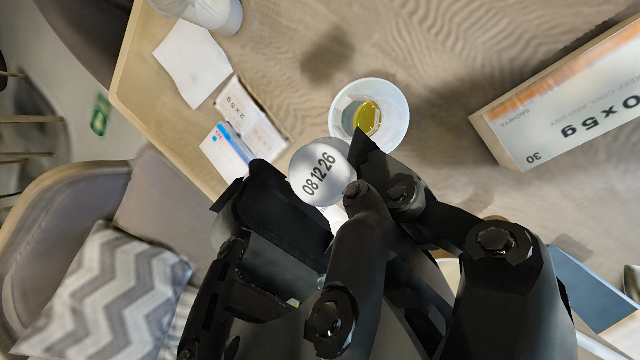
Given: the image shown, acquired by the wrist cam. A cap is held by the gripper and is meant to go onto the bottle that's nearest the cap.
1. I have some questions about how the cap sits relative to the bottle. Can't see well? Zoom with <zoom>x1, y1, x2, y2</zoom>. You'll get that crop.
<zoom>240, 40, 480, 280</zoom>
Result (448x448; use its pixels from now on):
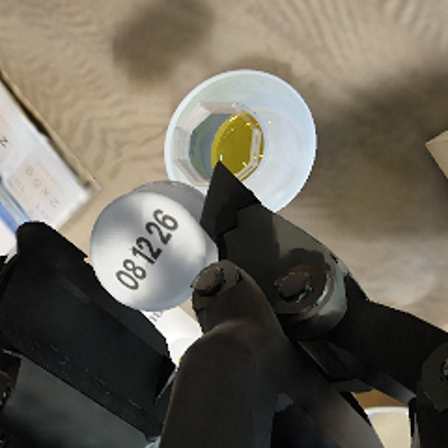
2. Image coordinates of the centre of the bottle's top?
[213, 145]
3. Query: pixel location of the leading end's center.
[168, 236]
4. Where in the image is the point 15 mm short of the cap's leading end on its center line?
[151, 249]
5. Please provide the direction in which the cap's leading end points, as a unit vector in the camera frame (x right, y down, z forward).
[0.33, -0.27, 0.90]
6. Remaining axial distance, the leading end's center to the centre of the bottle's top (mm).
Hard to tell when looking along the axis: about 4 to 19 mm. A look from the side would help.
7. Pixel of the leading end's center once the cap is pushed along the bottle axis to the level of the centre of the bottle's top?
[181, 227]
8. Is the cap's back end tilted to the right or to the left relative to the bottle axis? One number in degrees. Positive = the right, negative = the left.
-2
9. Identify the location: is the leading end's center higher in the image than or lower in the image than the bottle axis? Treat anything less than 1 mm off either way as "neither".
lower
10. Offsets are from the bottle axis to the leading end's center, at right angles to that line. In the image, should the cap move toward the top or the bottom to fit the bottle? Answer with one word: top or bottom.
top
